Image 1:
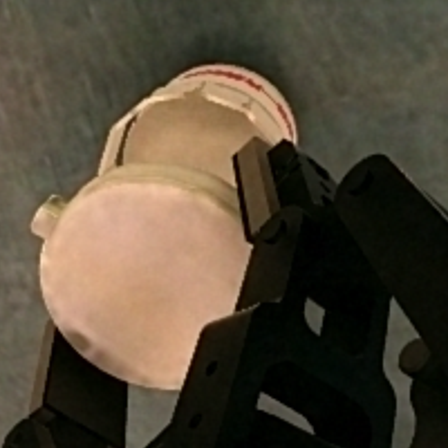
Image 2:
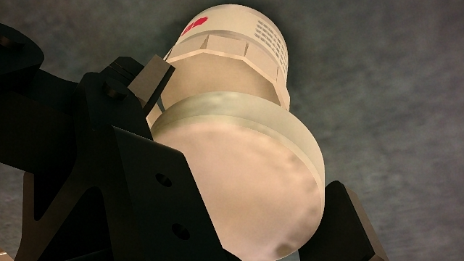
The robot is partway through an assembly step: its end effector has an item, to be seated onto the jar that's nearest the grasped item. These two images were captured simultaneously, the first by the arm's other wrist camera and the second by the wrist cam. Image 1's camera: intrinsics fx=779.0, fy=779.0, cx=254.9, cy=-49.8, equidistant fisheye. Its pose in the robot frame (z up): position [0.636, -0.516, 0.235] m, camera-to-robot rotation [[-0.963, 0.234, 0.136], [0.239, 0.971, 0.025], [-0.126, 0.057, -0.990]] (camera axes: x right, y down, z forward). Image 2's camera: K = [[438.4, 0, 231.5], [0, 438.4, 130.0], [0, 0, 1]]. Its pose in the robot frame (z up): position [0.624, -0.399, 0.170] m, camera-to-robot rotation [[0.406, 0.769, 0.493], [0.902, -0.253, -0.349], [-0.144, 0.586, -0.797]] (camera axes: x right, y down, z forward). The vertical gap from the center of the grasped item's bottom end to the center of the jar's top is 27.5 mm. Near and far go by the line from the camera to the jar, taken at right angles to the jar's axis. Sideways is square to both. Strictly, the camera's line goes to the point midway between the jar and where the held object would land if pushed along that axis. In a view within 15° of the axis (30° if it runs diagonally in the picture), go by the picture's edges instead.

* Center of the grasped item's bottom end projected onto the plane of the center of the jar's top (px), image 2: (243, 116)
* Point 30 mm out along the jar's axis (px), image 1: (164, 230)
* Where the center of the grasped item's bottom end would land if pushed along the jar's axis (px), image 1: (190, 221)

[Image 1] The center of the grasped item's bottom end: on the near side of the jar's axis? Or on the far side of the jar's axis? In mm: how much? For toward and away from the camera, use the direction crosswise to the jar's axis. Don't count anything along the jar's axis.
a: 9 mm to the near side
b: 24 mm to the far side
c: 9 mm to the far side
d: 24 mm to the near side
c

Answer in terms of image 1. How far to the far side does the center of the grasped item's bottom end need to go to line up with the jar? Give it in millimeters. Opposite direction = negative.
-9
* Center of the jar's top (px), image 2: (214, 117)

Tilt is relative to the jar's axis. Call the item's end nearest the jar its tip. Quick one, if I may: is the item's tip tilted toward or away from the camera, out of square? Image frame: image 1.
Away
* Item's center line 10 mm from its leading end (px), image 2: (226, 192)

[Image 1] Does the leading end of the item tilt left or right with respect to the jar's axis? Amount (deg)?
Left, 1°
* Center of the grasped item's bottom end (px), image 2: (232, 169)
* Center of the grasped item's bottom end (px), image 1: (166, 266)
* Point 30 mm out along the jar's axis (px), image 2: (196, 174)
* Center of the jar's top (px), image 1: (192, 185)
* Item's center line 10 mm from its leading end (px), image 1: (157, 285)

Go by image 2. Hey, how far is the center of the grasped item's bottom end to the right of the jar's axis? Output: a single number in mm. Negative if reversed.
10
